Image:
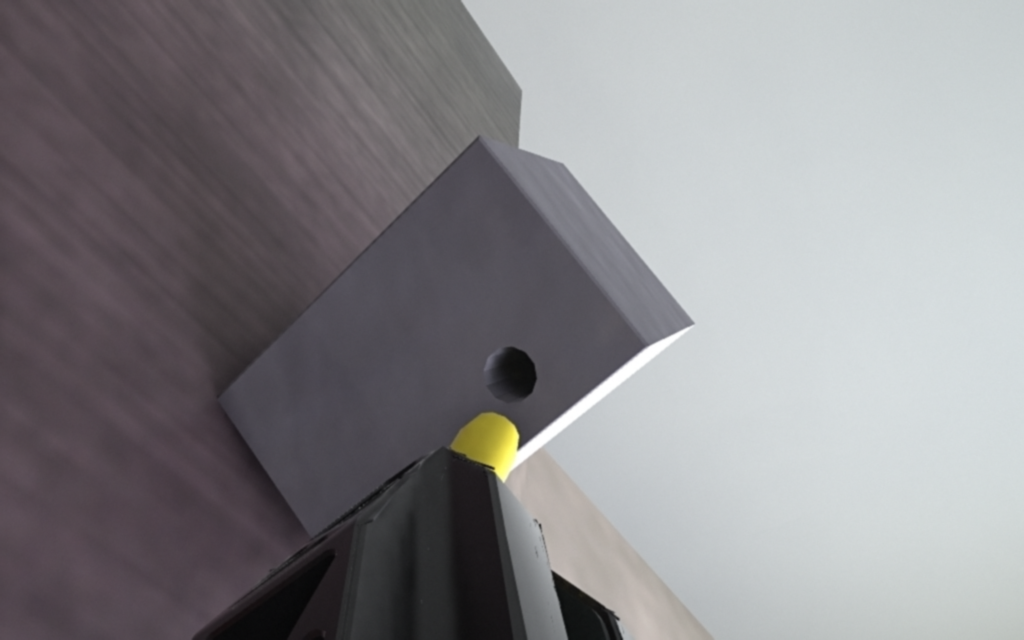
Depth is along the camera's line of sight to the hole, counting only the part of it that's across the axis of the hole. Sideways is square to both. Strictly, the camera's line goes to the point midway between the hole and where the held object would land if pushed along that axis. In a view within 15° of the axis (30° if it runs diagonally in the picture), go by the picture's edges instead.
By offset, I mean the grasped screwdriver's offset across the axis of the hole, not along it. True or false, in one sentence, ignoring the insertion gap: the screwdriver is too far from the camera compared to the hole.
False, it is not too far from the camera.
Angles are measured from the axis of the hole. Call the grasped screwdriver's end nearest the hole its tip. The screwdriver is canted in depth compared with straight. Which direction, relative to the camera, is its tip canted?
Toward the camera
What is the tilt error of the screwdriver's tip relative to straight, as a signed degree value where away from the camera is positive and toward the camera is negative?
-16°
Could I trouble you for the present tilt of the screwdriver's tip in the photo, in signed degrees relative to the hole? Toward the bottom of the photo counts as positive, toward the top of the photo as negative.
-25°
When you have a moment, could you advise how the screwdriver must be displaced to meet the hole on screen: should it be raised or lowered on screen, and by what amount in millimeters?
Raised, 6.8 mm
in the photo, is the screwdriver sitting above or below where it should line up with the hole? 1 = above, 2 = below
2
